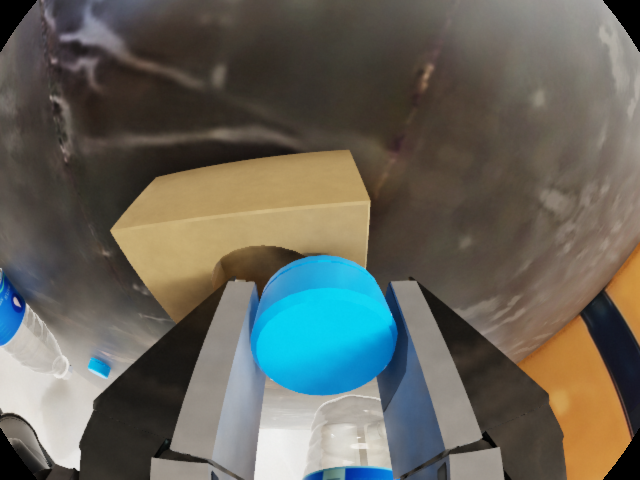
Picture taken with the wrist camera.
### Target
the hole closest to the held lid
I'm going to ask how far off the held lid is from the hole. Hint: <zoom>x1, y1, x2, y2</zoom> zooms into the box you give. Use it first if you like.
<zoom>120, 90, 510, 480</zoom>
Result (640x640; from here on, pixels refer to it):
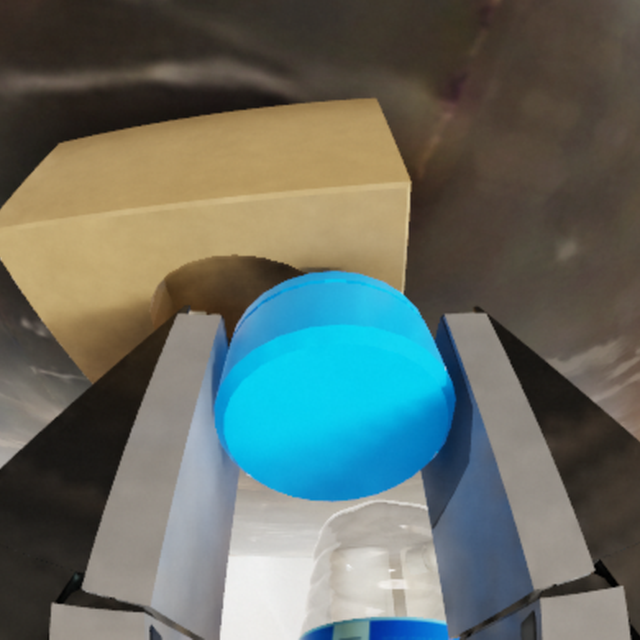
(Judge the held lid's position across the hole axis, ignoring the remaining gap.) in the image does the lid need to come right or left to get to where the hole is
left
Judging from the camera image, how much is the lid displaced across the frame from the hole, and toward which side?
13.3 mm toward the right
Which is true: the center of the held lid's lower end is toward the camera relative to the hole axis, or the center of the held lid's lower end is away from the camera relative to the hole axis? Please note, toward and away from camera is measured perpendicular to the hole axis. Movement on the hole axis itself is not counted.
toward
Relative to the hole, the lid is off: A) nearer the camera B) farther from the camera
A
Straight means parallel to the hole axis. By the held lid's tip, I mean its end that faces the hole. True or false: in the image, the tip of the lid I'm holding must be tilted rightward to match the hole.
False
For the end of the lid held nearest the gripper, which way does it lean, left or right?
left
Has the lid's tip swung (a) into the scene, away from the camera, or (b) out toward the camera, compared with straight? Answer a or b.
a
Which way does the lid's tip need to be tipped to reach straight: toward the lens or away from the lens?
Toward the lens, by 21°.
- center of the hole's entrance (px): [245, 328]
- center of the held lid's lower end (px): [331, 362]
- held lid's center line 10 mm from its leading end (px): [334, 406]
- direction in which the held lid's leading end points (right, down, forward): [-0.04, -0.33, 0.94]
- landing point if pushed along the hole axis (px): [328, 325]
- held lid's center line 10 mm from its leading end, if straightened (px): [334, 423]
